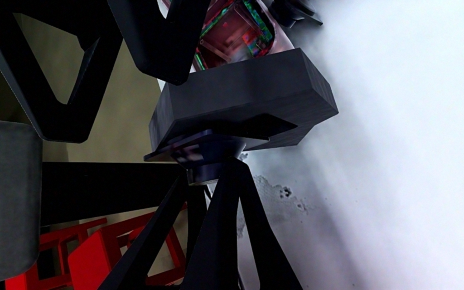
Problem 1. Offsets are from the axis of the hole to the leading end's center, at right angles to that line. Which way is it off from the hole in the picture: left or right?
Left
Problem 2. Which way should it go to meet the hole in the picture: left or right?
Right
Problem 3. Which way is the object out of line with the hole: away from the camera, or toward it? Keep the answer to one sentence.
It is out of line toward the camera.
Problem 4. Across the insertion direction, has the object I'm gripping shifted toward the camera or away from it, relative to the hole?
It has shifted toward the camera.
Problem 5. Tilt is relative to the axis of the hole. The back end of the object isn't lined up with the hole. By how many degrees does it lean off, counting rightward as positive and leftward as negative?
-1.8°
